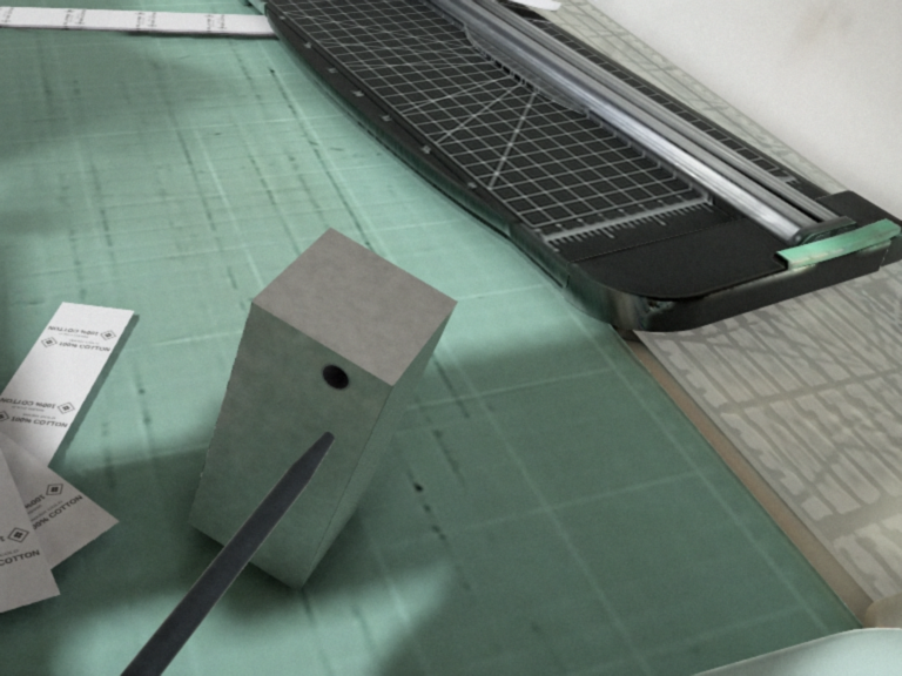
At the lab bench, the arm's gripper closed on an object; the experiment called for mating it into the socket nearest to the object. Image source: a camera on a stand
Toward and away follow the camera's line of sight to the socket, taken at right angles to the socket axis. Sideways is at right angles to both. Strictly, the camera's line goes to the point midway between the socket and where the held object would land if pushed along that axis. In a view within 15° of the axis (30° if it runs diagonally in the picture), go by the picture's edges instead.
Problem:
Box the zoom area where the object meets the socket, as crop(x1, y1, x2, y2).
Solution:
crop(180, 270, 420, 510)
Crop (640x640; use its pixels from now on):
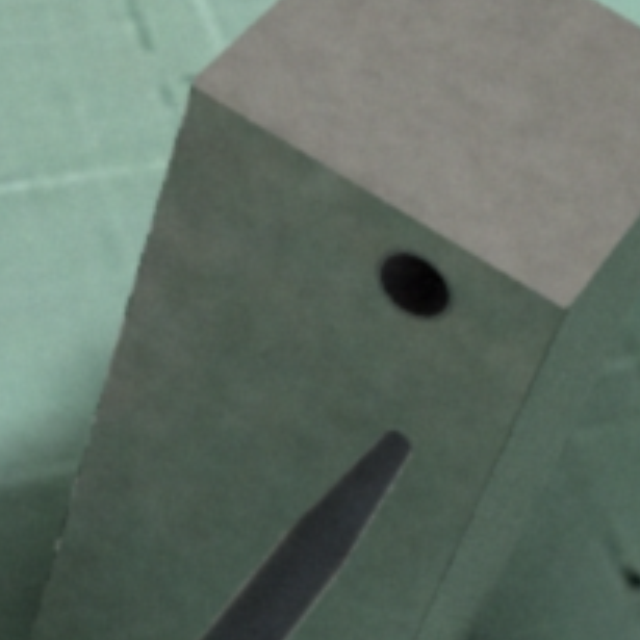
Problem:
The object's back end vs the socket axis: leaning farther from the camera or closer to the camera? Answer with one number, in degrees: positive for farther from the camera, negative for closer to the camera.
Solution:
0
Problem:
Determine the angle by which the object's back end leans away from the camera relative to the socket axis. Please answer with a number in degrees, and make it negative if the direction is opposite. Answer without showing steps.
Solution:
0
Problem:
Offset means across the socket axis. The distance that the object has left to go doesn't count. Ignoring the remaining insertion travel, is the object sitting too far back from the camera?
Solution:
Yes.
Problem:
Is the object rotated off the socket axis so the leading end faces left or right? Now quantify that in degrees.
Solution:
0°
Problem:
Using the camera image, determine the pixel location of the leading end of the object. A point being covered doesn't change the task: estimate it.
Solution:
(396, 444)
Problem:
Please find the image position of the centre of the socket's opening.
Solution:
(414, 285)
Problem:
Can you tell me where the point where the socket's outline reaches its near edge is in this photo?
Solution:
(431, 264)
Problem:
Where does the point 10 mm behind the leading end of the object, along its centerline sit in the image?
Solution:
(328, 531)
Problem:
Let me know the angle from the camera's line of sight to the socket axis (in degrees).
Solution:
47
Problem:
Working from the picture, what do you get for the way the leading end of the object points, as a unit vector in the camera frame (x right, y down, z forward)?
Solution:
[0.39, -0.53, 0.75]
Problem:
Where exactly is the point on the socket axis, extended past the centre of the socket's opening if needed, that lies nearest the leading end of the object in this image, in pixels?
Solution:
(331, 383)
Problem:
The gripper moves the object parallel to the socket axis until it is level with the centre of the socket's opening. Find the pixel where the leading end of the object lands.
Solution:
(476, 344)
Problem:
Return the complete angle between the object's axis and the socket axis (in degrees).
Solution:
0
